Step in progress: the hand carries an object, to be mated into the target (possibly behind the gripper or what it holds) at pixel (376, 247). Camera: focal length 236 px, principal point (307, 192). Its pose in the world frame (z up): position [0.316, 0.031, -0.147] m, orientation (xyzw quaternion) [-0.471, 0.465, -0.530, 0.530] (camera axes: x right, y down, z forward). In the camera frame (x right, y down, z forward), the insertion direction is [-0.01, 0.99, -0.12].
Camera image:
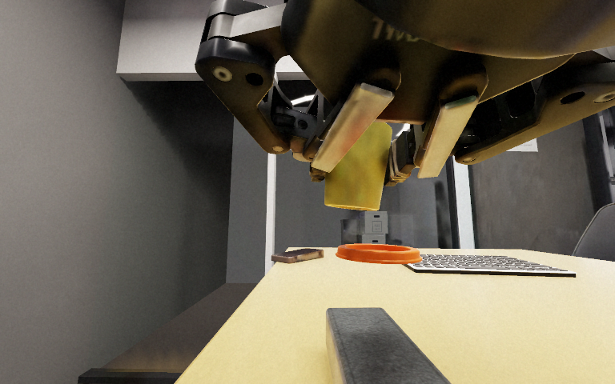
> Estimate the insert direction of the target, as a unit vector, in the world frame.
[0.00, 0.00, -1.00]

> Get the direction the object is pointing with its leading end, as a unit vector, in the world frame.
[0.01, 0.10, -0.99]

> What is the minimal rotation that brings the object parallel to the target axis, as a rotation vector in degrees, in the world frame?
[-6, 1, 0]

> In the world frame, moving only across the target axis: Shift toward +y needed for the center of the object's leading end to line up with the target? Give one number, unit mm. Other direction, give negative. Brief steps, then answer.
Move to the right ≈ 15.9 mm, along [-0.22, -0.97, 0.00]
Move away from the viewer ≈ -1.8 mm, along [0.97, -0.22, 0.00]
y: 15.9 × -0.97 + -1.8 × -0.22 = -15.0 mm
Answer: -15.0

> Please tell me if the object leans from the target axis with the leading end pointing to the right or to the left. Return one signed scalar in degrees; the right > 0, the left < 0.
-6

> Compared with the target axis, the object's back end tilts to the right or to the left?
right

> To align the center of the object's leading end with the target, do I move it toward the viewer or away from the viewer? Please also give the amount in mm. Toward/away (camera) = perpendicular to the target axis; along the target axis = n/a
Unclear from this view: probably between 10.0 mm toward and 12.0 mm away. I'd look again from closer, or from another side.

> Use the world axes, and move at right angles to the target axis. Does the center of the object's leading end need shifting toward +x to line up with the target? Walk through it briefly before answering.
Move to the right ≈ 15.9 mm, along [-0.22, -0.97, 0.00]
Move away from the viewer ≈ -1.8 mm, along [0.97, -0.22, 0.00]
x: 15.9 × -0.22 + -1.8 × 0.97 = -5.2 mm
Answer: no
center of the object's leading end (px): (351, 207)
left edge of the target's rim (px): (345, 246)
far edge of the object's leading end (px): (352, 209)
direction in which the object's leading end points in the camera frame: [-0.11, 0.99, -0.11]
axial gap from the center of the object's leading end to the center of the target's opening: 25.6 mm
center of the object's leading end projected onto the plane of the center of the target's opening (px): (351, 246)
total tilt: 6°
